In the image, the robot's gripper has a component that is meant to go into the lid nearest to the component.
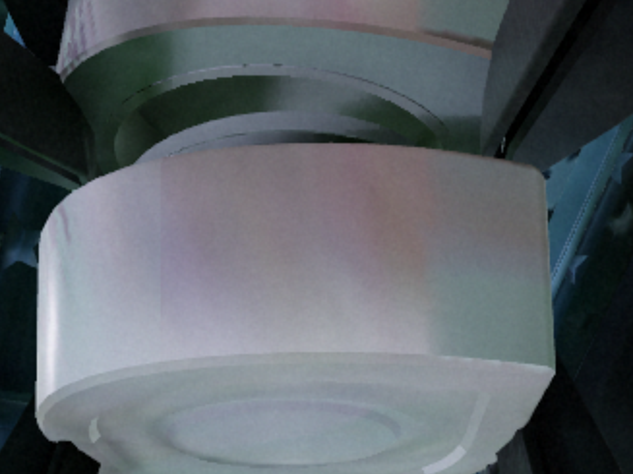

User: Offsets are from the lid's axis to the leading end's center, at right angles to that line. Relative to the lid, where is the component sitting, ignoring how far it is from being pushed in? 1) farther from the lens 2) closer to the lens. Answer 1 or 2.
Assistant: 2

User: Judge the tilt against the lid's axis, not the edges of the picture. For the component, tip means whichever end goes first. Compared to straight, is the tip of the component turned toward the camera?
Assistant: No

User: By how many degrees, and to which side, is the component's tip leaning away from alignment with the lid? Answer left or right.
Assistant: 5 degrees, left
